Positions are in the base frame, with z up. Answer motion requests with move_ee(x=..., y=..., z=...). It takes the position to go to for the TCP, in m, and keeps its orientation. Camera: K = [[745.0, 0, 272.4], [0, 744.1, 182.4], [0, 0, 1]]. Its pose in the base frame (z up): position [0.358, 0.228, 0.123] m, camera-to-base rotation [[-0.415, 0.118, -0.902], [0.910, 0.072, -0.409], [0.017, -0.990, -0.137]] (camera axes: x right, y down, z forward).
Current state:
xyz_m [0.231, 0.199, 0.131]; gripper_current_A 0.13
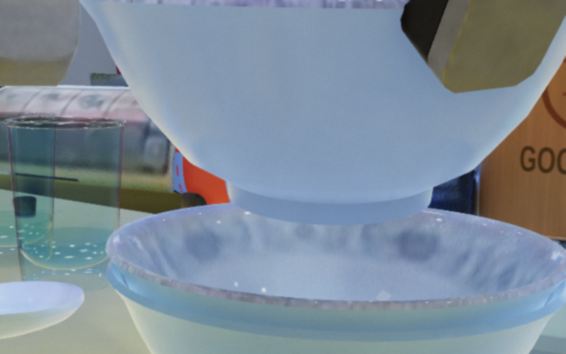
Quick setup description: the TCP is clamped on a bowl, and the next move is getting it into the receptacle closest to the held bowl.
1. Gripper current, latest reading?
0.13 A
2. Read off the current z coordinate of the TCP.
0.131 m
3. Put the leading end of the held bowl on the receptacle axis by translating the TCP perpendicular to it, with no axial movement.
move_ee(x=0.225, y=0.198, z=0.131)
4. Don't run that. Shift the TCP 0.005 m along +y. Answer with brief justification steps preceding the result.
Now at [0.231, 0.199, 0.131]
Move by [0.000, 0.005, 0.000]
x: 0.231 + 0.000 = 0.231
y: 0.199 + 0.005 = 0.204
z: 0.131 + 0.000 = 0.131
=> move_ee(x=0.231, y=0.204, z=0.131)
